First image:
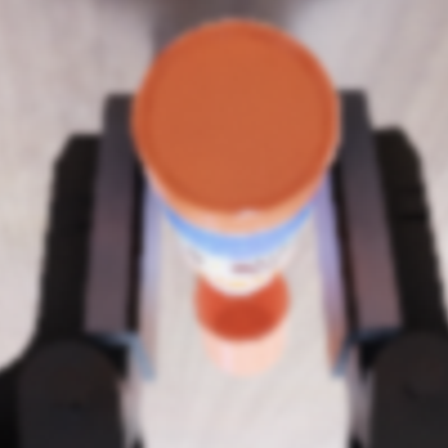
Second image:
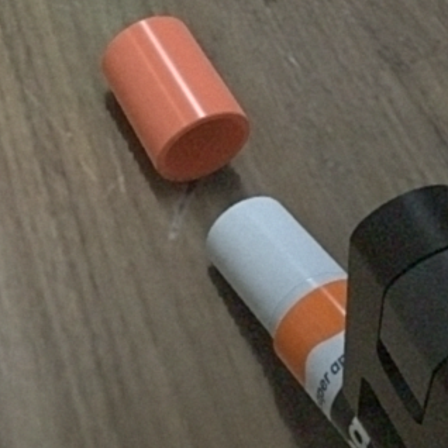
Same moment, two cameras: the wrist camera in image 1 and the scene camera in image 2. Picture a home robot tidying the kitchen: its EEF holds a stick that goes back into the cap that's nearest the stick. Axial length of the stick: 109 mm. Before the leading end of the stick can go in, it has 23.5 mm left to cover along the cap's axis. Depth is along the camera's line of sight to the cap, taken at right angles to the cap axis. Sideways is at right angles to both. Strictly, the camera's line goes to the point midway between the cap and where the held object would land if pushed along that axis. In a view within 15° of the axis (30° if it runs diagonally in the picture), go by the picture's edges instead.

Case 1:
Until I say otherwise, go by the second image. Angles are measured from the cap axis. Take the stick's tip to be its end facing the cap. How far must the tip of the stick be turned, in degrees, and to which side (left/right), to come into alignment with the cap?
8 degrees, right
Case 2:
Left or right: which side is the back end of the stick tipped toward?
Right
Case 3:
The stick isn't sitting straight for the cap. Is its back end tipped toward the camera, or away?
Toward
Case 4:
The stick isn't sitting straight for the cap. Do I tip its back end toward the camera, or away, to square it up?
Away
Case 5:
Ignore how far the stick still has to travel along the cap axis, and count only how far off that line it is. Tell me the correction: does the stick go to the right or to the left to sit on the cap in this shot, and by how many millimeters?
To the right, 2 millimeters
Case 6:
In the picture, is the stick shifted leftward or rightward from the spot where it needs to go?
It's shifted leftward.
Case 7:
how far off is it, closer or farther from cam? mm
farther, 3 mm
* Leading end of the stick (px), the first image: (237, 250)
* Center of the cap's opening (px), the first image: (241, 298)
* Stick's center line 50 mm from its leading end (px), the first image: (237, 211)
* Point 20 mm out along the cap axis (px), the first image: (239, 271)
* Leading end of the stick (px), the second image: (244, 231)
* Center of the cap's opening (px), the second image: (204, 148)
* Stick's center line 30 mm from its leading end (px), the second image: (318, 315)
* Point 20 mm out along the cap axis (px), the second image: (242, 210)
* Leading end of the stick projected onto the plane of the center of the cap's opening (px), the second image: (199, 158)
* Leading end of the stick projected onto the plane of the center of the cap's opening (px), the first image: (240, 284)
